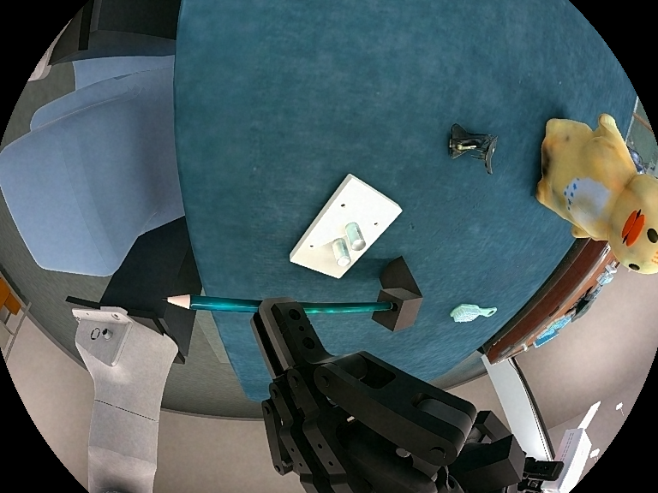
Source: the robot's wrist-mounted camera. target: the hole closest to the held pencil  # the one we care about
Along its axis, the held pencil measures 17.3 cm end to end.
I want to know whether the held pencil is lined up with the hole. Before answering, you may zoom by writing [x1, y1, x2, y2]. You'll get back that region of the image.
[330, 270, 430, 370]
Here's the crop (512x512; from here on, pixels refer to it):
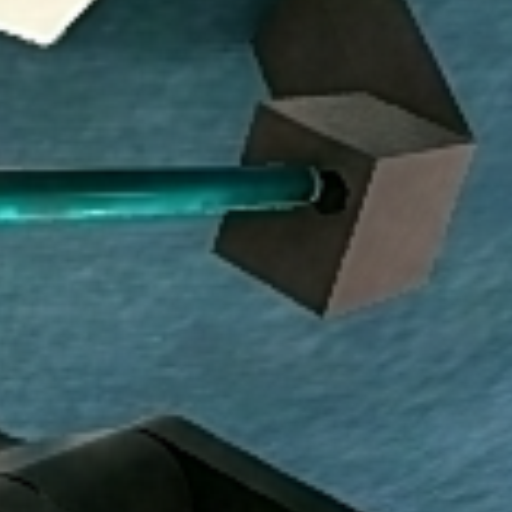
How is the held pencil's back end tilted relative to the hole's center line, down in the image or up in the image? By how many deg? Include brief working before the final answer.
Leading end at (308, 184)
50 mm back along its center line: (108, 192)
If it were straight, that would be at (106, 216)
The difference has a component of 23.6 px up in the image
At about 6.98 px/mm, that's 23.6 / 6.98 = 3.4 mm
Its back end leans asin(3.4 / 50) = 4° that way, so its leading end points down in the image
Answer: 4° up
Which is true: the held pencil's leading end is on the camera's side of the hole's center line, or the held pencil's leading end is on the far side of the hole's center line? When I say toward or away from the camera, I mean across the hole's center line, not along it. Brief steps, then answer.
Leading end at (308, 184), hole at (328, 193)
Gap along the axis ≈ 1.4 mm
Pushed straight in, it lands at (312, 184)
Its miss has a component of 14.0 px away from the camera
Scale that way ≈ 4.76 px/mm
Offset = 14.0 / 4.76 = 2.9 mm
Answer: Far side
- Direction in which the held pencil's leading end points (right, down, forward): [0.75, 0.16, 0.64]
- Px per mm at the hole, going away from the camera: 4.8
